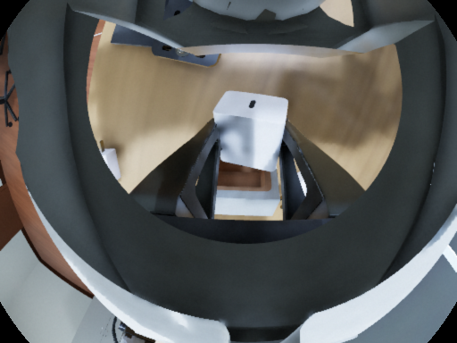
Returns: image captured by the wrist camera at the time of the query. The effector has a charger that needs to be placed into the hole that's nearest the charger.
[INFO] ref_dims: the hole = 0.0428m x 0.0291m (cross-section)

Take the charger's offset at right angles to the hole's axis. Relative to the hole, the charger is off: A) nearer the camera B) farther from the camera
B
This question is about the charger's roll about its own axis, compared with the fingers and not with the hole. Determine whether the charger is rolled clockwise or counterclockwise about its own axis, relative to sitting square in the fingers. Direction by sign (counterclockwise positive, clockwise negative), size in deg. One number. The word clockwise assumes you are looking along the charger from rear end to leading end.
-15
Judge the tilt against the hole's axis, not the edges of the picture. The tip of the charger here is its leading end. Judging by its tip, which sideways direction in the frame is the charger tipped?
Right
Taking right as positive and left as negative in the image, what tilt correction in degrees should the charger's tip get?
-3°
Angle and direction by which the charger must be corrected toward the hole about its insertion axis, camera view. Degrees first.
15° counterclockwise
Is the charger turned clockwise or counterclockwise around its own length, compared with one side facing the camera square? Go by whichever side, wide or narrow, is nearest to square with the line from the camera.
Clockwise
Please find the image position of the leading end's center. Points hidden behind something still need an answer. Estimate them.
[250, 166]
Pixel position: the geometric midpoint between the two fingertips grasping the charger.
[249, 125]
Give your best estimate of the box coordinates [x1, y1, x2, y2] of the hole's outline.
[209, 156, 265, 187]
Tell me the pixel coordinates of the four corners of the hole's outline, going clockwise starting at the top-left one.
[213, 156], [263, 158], [265, 187], [209, 185]
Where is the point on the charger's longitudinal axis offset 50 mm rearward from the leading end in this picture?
[252, 115]
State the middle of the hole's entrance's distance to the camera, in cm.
14.6 cm
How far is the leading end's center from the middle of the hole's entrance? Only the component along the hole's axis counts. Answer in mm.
3.3 mm
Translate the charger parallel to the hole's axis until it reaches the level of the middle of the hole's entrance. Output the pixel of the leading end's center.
[250, 168]
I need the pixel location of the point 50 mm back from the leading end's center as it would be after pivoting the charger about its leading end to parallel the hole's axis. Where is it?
[256, 116]
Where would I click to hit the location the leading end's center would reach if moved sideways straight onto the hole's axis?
[238, 168]
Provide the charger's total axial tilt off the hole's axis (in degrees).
3°
